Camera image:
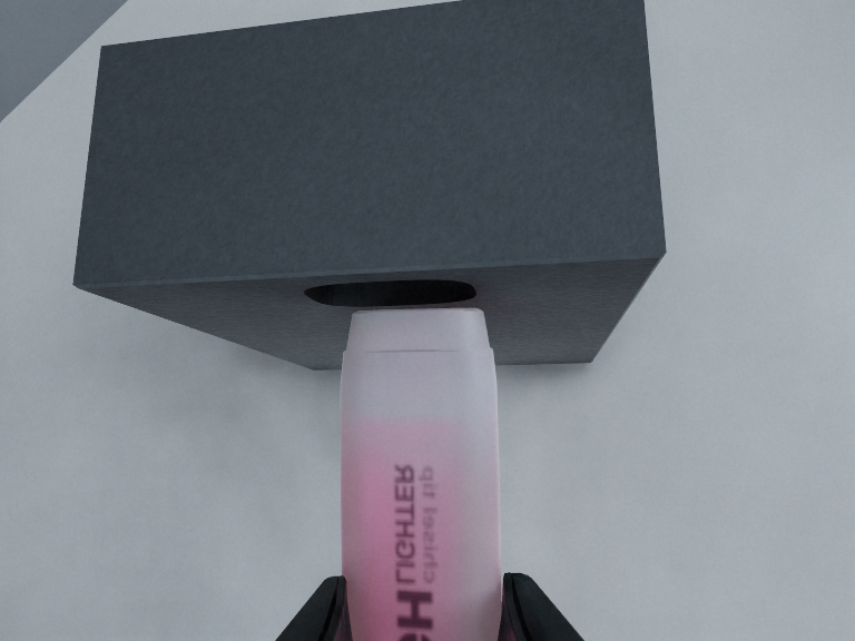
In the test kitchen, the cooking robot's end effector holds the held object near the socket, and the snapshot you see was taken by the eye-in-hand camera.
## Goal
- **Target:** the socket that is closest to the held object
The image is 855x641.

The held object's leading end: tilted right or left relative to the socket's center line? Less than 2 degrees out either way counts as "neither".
neither
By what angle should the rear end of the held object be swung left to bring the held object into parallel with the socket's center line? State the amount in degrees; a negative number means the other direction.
1
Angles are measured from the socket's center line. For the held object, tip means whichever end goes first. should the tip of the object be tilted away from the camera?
yes
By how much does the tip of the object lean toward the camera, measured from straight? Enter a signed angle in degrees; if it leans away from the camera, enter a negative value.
11°
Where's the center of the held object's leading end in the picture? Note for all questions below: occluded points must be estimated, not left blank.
(417, 309)
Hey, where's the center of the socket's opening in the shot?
(390, 294)
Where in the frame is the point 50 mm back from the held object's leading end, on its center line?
(422, 632)
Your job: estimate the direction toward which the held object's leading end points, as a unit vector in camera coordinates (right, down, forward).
[-0.02, -1.00, 0.01]
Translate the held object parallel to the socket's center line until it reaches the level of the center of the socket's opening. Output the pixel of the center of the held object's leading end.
(417, 294)
